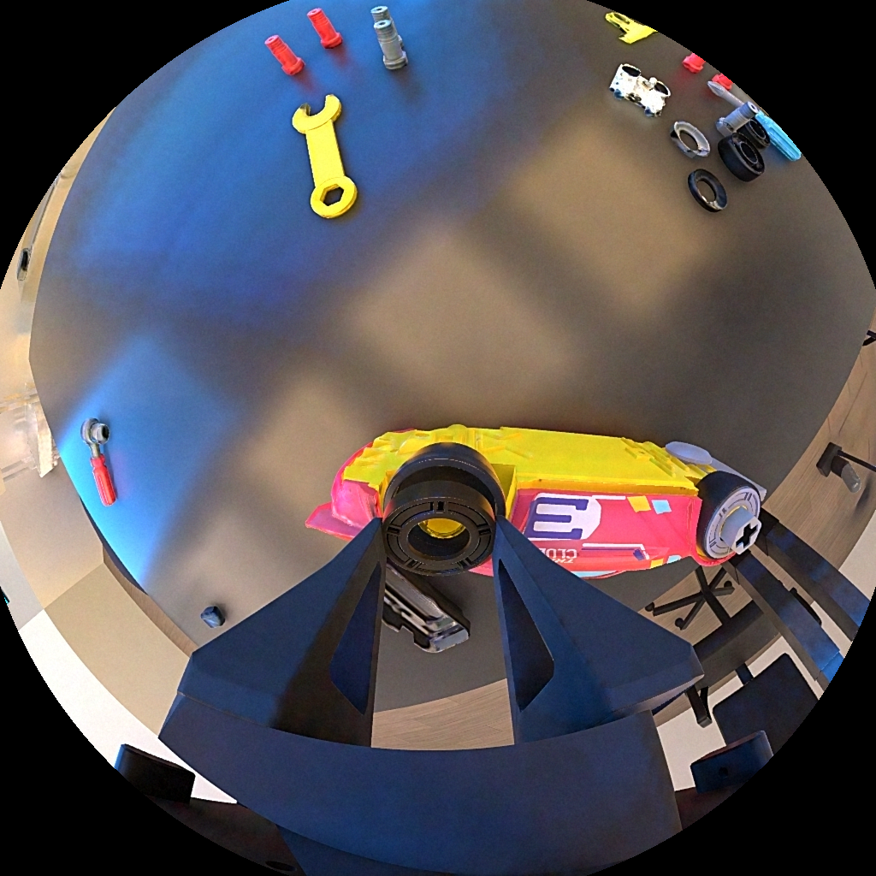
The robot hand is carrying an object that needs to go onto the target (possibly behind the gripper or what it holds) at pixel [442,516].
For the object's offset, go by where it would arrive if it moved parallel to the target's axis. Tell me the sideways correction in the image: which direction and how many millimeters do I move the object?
Right, 1 mm

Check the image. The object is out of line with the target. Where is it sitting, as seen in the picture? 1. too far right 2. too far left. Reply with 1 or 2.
2

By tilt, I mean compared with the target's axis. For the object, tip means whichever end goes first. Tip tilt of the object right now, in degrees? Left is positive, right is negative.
+9°

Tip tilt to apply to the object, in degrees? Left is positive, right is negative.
-9°

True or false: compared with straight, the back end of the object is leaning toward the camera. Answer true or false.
false

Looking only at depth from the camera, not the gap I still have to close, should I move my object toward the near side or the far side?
Toward the far side.
